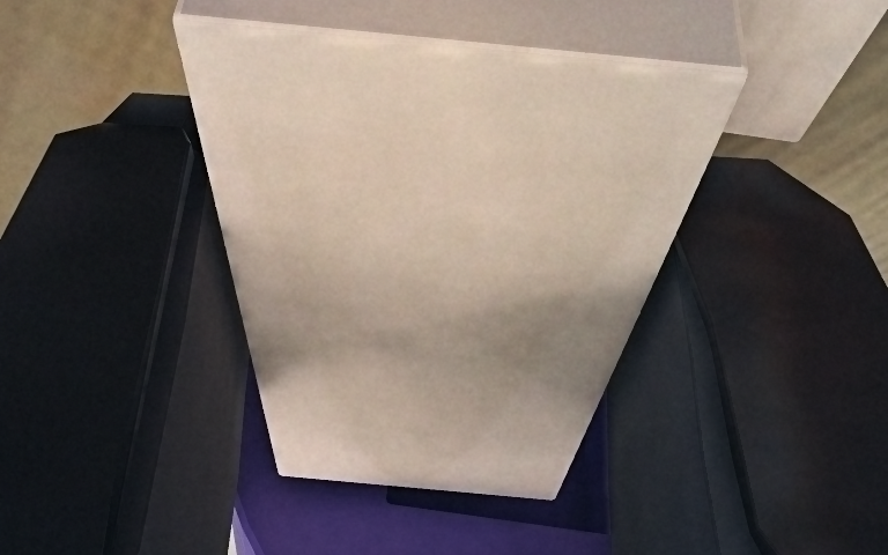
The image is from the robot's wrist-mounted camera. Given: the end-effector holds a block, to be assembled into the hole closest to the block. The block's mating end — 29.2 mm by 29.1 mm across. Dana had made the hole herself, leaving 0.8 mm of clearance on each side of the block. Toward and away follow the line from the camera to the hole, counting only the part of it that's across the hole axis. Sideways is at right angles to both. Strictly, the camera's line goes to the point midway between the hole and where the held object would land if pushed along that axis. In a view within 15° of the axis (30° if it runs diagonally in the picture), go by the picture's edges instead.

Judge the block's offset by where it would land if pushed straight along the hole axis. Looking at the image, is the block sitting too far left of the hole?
Yes
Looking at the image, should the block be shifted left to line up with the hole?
No
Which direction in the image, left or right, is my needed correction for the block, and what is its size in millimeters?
Right, 12.3 mm
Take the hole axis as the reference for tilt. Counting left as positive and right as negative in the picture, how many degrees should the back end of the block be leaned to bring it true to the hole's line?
-4.5°
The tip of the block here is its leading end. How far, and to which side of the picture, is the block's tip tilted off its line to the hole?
4.5° to the right
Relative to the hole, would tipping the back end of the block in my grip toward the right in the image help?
Yes
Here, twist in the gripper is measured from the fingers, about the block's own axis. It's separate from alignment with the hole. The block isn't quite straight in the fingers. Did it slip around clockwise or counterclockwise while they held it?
It slipped around clockwise, 3.1 degrees.
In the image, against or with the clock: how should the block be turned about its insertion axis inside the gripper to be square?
against the clock
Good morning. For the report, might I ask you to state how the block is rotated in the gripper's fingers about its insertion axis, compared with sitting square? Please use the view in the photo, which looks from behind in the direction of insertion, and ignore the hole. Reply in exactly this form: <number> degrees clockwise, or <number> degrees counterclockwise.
3.1 degrees clockwise
